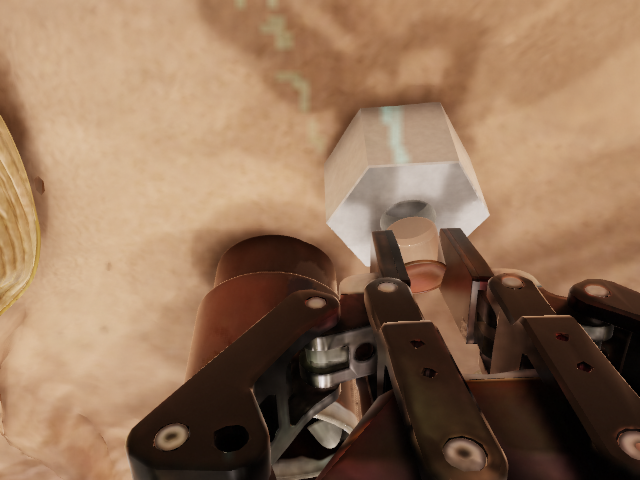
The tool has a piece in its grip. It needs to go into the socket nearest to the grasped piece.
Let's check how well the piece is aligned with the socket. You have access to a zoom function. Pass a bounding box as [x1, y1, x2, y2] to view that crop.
[330, 190, 470, 330]
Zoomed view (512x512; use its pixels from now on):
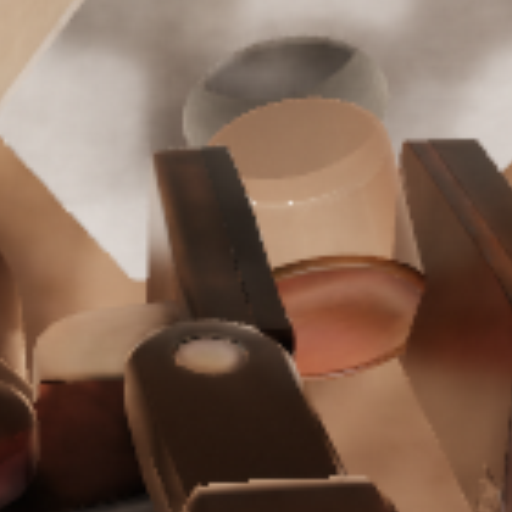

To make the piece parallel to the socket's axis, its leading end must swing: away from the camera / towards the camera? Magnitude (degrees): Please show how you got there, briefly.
If it were straight, the piece would be seen about 47° from end-on
It's seen about 54° from end-on
Its tail end leans 54 - 47 = 7° away from the camera, so its leading end points towards the camera
=> 7 degrees away

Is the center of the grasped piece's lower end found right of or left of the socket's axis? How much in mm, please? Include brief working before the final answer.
Leading end at [292, 153], socket at [284, 110]
Gap along the axis ≈ 5.8 mm
Pushed straight in, it lands at [284, 110]
Its miss has a component of 0.5 px left
Scale that way ≈ 10.36 px/mm
Offset = 0.5 / 10.36 = 0.0 mm
=> 0.0 mm

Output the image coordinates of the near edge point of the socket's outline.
[270, 37]

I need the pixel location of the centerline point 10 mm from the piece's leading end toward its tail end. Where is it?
[308, 238]

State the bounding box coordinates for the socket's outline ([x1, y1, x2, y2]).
[182, 36, 388, 179]

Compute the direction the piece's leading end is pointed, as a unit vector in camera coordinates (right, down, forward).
[-0.04, -0.80, 0.59]

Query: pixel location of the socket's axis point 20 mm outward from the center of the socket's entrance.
[315, 266]

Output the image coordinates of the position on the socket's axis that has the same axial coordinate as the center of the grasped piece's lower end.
[293, 152]
